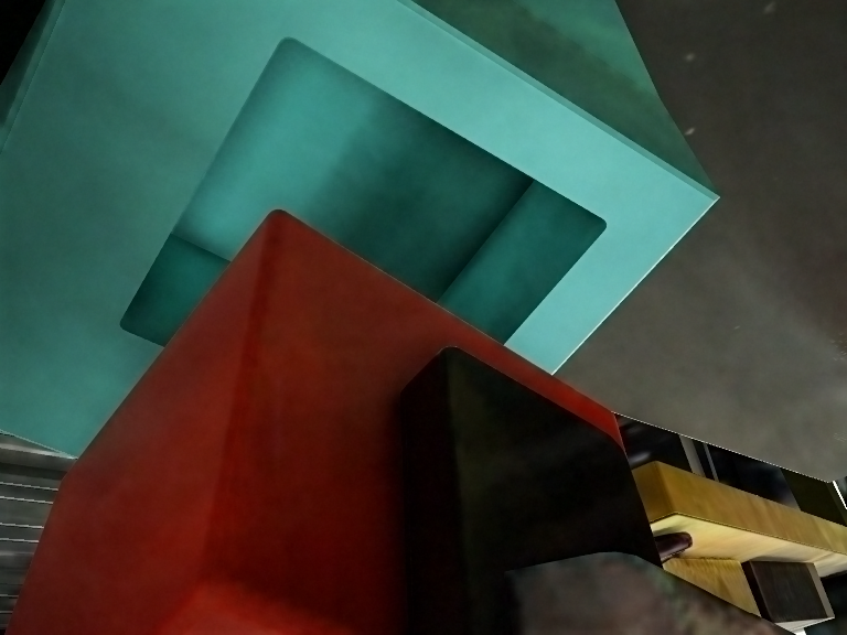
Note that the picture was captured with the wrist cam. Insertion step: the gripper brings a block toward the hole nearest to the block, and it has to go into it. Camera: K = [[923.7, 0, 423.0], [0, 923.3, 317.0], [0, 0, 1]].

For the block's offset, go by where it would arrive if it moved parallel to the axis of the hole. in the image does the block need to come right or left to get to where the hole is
right

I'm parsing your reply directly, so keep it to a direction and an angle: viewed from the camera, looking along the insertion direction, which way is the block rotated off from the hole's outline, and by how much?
clockwise 5°

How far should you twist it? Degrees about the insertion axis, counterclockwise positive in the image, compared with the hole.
+5

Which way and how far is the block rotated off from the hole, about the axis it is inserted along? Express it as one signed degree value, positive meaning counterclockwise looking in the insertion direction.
-5°

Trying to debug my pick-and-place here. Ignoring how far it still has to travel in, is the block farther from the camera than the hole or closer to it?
Farther

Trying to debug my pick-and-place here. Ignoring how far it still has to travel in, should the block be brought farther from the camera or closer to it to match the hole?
Closer
